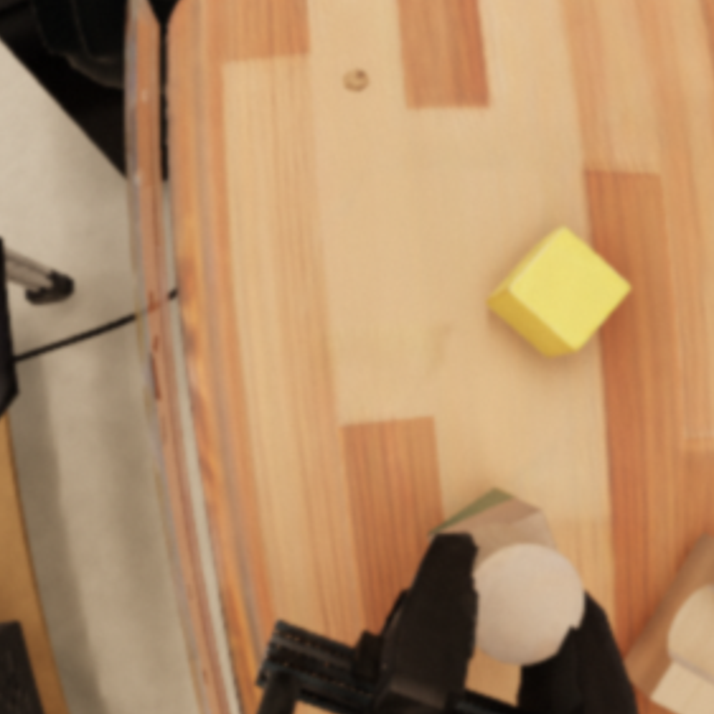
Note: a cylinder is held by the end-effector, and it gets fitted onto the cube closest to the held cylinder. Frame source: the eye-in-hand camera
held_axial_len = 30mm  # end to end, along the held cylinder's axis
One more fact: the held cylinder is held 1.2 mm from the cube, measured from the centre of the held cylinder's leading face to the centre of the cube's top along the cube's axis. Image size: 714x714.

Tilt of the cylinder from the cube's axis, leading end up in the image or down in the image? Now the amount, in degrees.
0°

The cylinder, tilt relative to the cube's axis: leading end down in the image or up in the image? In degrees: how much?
0°

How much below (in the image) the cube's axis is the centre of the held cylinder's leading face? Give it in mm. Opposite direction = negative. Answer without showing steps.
-2.3

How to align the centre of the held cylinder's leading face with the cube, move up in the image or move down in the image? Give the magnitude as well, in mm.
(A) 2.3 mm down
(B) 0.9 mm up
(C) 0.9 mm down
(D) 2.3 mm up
A

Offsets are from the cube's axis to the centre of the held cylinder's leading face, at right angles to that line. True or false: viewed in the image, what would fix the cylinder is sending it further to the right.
True

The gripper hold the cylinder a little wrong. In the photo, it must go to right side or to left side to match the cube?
Right side
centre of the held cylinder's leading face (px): (494, 576)
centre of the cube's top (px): (514, 583)
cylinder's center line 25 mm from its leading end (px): (519, 600)
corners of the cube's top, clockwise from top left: (441, 555), (543, 509), (582, 609), (486, 654)
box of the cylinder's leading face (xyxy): [441, 522, 546, 628]
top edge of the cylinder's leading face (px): (495, 522)
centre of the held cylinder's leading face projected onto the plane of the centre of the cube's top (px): (493, 575)
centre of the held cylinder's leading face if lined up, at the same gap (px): (515, 584)
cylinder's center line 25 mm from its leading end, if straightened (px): (518, 600)
